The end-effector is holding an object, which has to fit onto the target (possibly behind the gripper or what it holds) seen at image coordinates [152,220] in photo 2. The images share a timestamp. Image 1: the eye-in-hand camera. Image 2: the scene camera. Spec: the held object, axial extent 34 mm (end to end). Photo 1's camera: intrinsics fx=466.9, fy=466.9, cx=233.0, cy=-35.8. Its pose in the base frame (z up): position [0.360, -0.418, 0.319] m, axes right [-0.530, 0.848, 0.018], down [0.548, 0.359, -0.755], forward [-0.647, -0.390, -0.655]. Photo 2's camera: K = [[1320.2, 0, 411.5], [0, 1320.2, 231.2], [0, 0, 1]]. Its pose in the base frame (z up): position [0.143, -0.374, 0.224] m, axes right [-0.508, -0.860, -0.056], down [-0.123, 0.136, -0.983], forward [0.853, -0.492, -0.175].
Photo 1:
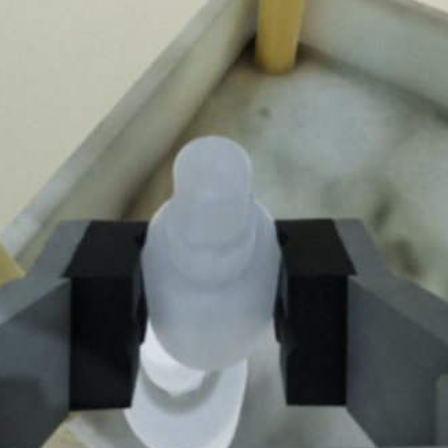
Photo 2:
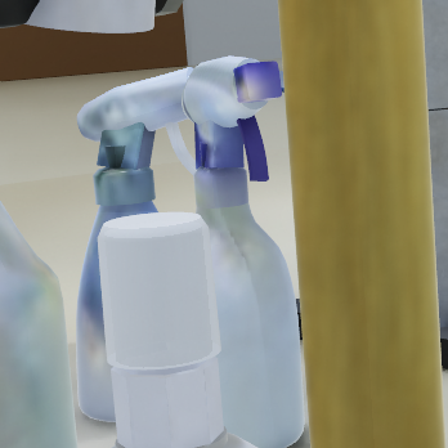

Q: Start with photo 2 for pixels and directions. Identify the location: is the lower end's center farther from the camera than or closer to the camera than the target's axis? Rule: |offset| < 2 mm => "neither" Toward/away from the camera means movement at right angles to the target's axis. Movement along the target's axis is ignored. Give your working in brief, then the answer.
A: Photo 2: lower end at (79, 20), target at (152, 220)
Photo 1: lower end at (211, 292), target at (171, 320)
Let g be the gap along the axis, d the offset away from photo 2's camera, and s the offset to the right in photo 2
s ≈ -8.1 mm
In photo 2 it looks 30.6 mm out along the axis: 0.99 g + 0.15 d = 30.6
In photo 1 it looks 7.5 mm across the axis (right is positive): -0.96 d - 0.29 s = 7.5
Solving: g = 31.7 mm, d = -5.4 mm
Answer: Closer

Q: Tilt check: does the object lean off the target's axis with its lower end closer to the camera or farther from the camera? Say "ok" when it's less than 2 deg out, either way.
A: Farther

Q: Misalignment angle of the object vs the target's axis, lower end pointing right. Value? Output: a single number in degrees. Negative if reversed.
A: -8
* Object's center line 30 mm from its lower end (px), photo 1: (212, 181)
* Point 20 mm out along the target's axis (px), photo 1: (164, 293)
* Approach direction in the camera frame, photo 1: [-0.02, 0.76, 0.66]
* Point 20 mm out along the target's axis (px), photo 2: (140, 94)
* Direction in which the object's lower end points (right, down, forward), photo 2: [-0.11, 0.96, 0.27]
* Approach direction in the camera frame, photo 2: [0.06, 0.98, 0.17]
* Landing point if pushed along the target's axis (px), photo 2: (100, 230)
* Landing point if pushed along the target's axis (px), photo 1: (213, 335)
